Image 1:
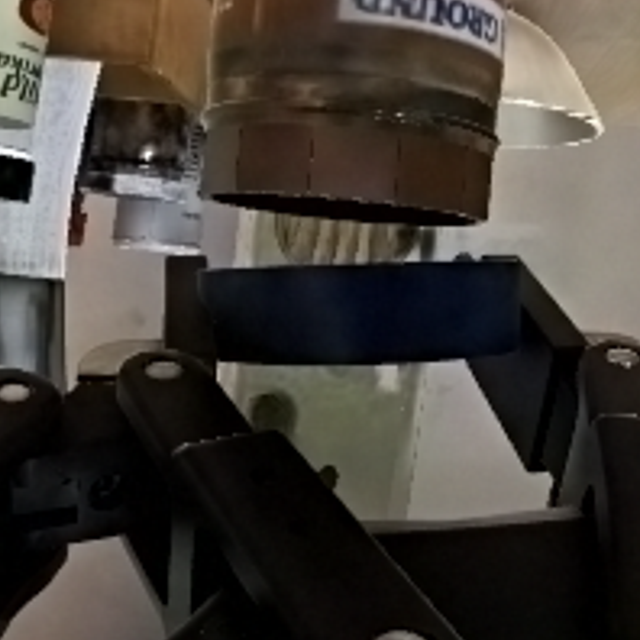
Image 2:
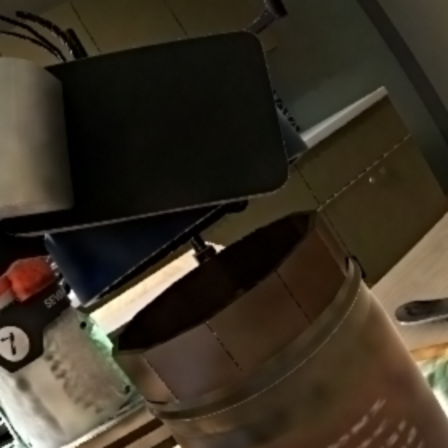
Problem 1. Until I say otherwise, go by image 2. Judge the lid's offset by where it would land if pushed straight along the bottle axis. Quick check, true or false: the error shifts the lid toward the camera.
False
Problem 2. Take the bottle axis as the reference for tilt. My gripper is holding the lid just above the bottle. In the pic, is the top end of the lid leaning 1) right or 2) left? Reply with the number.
2
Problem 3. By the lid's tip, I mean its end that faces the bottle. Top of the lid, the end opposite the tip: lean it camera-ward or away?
Camera-ward
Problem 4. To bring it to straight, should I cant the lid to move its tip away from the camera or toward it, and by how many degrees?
Tip away from the camera, 7°
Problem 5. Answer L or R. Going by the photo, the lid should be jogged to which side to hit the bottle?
L
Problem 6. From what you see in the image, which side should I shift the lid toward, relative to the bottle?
The left
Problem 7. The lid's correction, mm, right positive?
-2.9 mm
